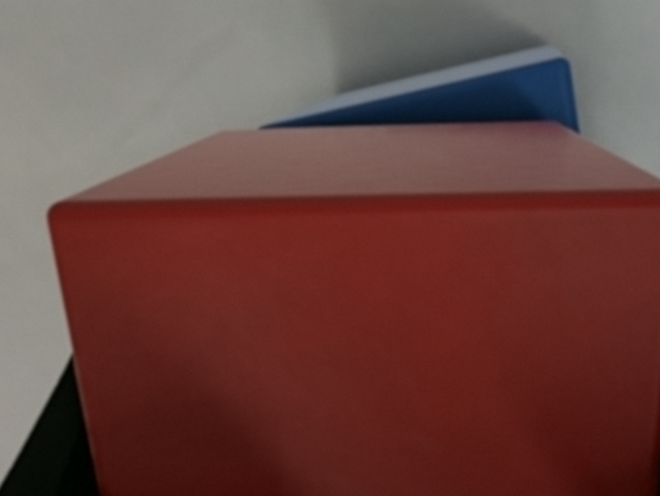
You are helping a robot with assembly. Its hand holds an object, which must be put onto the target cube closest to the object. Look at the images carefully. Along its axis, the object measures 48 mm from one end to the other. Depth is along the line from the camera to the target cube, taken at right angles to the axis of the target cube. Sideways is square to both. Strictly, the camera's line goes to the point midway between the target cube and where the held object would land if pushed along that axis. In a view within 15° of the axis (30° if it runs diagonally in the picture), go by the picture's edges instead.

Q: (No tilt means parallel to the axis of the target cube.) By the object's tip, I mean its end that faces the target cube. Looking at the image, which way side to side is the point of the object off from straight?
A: Left
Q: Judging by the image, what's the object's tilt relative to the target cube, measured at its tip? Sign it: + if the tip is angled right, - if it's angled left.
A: -7°
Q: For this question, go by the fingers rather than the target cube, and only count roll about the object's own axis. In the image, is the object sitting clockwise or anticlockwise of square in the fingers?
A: clockwise
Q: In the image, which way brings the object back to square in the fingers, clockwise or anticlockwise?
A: anticlockwise
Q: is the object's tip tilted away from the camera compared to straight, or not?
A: yes
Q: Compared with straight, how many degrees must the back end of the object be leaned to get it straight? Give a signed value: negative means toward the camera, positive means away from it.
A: +5°
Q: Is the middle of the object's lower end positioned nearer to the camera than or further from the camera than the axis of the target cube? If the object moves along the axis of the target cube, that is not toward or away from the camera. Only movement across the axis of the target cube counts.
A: Further
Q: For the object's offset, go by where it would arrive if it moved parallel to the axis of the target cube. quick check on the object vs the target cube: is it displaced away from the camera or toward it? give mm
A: away from the camera, 4.8 mm
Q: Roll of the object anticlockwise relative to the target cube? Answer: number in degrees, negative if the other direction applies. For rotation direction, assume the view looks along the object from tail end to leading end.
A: -11
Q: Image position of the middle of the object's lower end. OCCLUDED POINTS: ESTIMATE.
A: (390, 280)
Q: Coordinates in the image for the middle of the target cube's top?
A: (434, 248)
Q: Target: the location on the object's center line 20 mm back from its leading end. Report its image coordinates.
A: (384, 333)
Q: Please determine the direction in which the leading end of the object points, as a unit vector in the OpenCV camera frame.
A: [0.05, -0.32, 0.95]
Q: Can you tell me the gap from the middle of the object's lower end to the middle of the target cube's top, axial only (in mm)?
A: 7.3
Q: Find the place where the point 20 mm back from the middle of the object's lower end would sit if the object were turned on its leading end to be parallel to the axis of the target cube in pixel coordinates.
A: (361, 337)
